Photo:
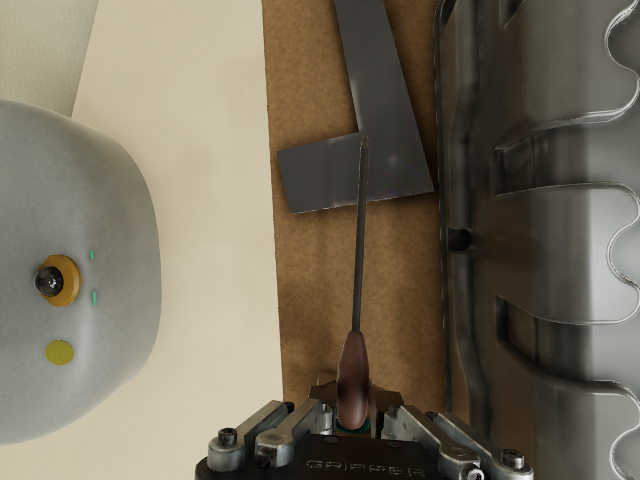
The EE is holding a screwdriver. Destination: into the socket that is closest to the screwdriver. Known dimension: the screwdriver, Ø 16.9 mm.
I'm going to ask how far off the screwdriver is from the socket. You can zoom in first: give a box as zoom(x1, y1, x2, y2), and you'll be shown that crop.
zoom(280, 320, 440, 480)
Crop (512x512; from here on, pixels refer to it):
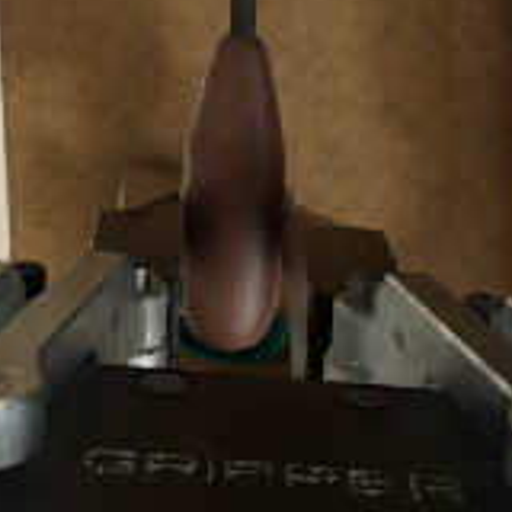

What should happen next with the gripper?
Tilt the screwdriver's back end 5 deg right, pivoting on its leading end. Shift the screwdriver 6 mm to the far side. Then guide it straight in.

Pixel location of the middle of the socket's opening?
[224, 324]

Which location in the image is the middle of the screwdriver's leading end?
[226, 335]

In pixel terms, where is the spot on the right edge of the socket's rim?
[286, 337]

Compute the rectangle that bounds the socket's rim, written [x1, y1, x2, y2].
[162, 292, 286, 360]

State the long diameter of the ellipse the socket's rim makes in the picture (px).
127 px

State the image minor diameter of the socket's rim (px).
63 px

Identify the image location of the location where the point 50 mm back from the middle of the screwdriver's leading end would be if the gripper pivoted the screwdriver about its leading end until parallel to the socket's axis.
[265, 49]

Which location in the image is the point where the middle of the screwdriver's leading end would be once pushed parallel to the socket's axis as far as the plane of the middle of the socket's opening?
[225, 343]

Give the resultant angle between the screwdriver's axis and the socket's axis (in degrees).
5 deg
